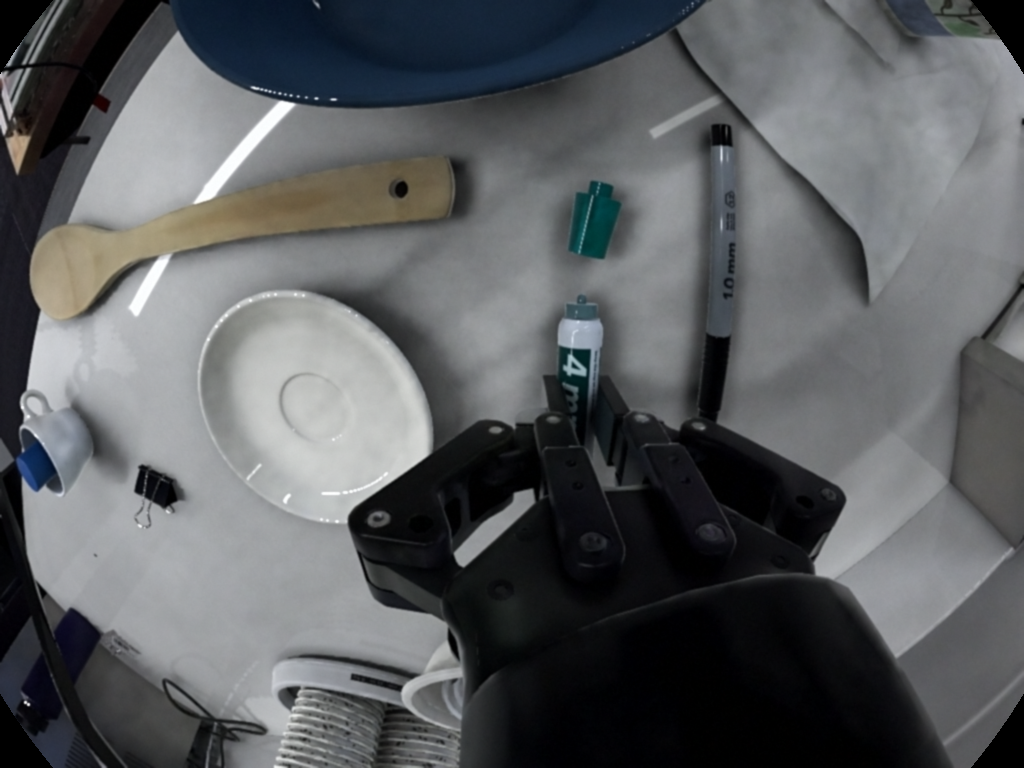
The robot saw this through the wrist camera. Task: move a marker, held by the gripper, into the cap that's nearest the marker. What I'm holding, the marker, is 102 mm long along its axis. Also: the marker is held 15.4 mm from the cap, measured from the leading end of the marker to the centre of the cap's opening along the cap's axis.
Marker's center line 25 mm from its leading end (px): [579, 357]
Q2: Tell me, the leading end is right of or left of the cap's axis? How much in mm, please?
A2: 1.9 mm right
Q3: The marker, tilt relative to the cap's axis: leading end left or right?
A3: Left
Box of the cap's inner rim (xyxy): [569, 250, 603, 259]
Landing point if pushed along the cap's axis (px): [591, 255]
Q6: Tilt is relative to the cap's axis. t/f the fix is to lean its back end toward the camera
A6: false
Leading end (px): [581, 294]
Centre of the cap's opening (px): [586, 254]
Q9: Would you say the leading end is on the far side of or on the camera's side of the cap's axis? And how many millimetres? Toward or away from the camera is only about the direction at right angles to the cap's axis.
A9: Hard to tell from this view: probably between 7.0 mm to the camera's side and 12.0 mm to the far side. A closer look or another angle would help.
